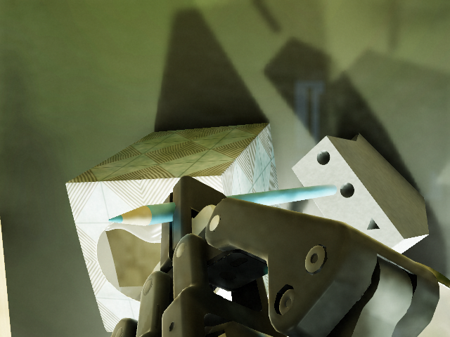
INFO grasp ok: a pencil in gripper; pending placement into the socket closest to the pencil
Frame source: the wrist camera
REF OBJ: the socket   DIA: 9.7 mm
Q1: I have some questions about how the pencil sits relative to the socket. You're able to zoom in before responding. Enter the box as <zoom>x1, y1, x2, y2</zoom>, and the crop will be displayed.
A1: <zoom>280, 140, 380, 240</zoom>
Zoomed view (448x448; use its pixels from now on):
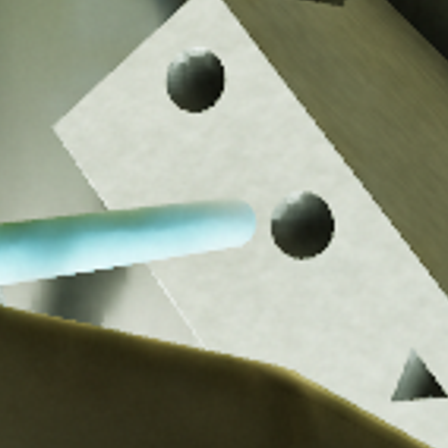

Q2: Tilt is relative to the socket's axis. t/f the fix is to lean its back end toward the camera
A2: false

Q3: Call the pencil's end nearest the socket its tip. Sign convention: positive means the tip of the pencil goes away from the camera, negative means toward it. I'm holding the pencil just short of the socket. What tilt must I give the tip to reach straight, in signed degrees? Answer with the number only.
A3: -4

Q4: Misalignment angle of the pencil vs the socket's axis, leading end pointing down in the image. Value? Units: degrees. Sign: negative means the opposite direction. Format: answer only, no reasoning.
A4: -4

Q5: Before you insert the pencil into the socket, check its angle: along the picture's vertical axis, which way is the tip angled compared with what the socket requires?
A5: Up

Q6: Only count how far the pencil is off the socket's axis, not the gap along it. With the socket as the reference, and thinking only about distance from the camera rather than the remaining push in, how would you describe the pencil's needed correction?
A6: Closer to the camera

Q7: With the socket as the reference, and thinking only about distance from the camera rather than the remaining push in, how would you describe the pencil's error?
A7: Further from the camera than the target

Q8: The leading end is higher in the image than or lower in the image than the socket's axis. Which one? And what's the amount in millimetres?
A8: 0.4 mm higher

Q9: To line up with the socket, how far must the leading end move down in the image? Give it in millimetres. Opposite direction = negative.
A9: 0.4
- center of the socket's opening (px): [302, 225]
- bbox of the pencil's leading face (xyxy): [211, 196, 259, 246]
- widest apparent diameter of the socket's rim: 69 px
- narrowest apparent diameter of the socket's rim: 64 px
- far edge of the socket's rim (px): [270, 224]
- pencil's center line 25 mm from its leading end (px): [155, 232]
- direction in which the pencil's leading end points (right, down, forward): [0.58, -0.02, 0.81]
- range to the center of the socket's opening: 31.1 cm
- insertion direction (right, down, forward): [0.64, 0.04, 0.77]
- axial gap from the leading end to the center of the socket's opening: 15.8 mm
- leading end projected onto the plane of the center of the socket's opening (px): [287, 222]
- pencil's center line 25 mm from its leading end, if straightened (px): [143, 219]
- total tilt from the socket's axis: 5°
